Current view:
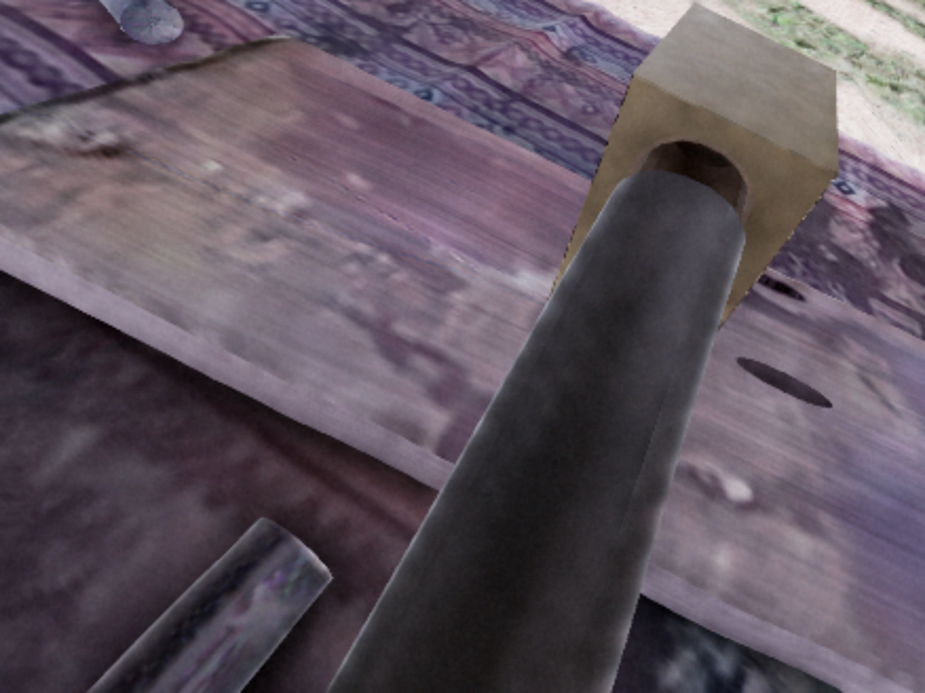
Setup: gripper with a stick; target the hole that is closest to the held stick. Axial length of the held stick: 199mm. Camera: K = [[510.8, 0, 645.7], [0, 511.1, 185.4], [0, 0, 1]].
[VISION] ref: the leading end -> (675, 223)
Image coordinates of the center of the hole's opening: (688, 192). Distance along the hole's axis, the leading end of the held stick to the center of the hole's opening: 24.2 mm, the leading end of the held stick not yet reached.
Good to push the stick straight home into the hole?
No. Tilt the stick's rear end 12° closer to the camera, pivoting on its leading end. Shift the stick 10.6 mm farther from the camera. Then guide it straight in.
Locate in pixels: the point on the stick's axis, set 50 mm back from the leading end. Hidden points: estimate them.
(521, 583)
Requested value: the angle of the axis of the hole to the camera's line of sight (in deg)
36°
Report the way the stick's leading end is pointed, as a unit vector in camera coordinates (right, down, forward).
[0.34, -0.67, 0.66]
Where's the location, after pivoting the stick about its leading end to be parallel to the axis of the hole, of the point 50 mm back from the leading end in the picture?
(534, 566)
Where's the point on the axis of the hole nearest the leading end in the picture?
(658, 266)
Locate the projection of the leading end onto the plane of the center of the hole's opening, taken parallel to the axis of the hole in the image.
(704, 152)
